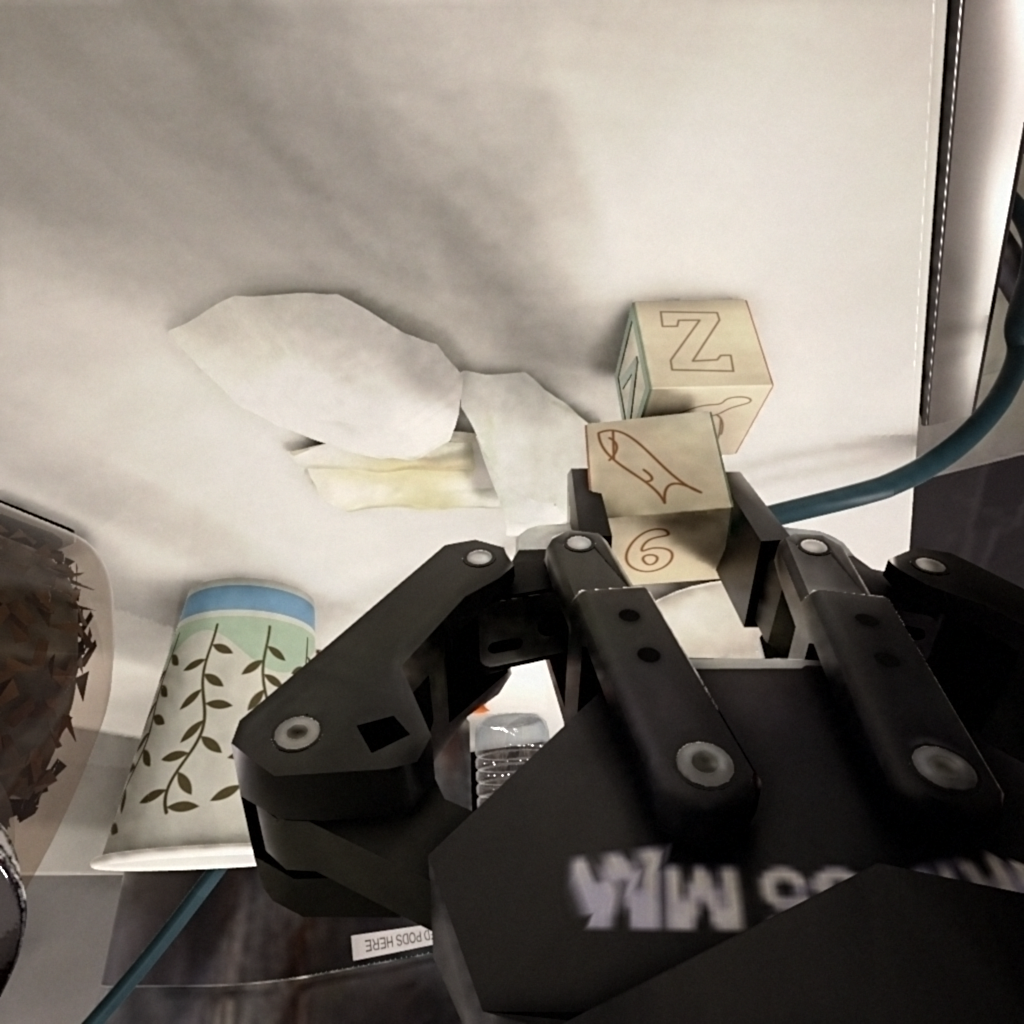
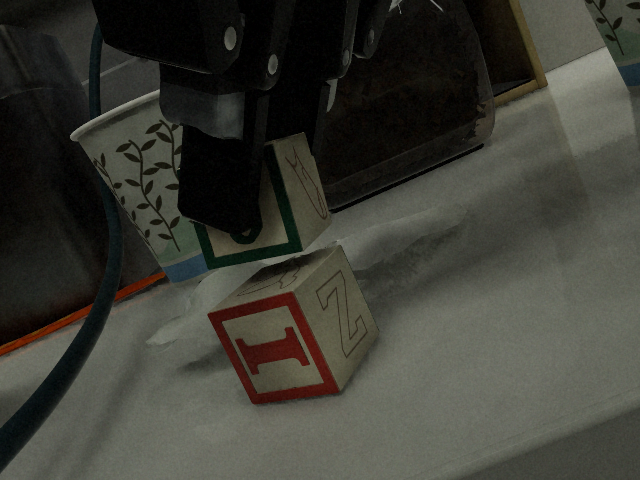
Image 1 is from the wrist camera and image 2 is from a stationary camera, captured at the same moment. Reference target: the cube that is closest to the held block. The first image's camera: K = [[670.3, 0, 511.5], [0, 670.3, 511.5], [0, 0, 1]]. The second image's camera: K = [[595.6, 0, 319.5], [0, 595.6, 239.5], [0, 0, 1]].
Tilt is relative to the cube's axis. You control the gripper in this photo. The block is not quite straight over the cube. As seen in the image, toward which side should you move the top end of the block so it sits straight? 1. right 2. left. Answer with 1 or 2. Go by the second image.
2
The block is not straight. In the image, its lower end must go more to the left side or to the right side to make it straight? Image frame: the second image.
right
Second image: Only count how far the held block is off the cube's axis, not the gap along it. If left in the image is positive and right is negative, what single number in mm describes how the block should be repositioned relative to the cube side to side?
+3.4 mm
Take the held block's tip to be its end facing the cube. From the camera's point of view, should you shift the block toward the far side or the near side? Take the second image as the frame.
The near side
